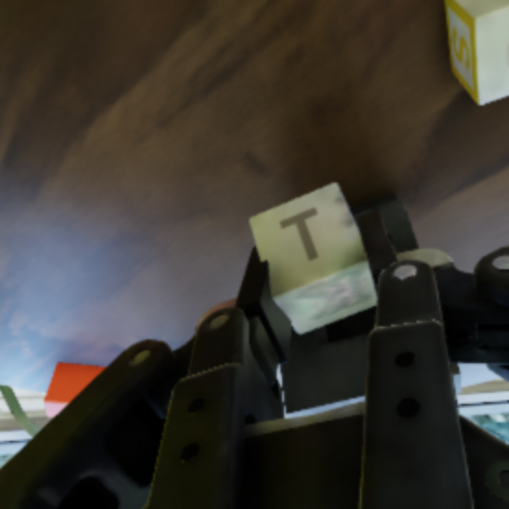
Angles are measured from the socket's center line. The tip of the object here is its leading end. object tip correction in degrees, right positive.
5

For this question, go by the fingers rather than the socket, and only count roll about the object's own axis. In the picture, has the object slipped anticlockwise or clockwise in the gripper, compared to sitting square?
anticlockwise

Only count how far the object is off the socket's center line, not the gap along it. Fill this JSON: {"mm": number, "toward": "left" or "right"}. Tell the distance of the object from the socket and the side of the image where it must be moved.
{"mm": 9, "toward": "right"}

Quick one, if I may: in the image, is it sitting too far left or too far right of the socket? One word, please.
left

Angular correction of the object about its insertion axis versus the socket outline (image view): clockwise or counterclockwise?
clockwise
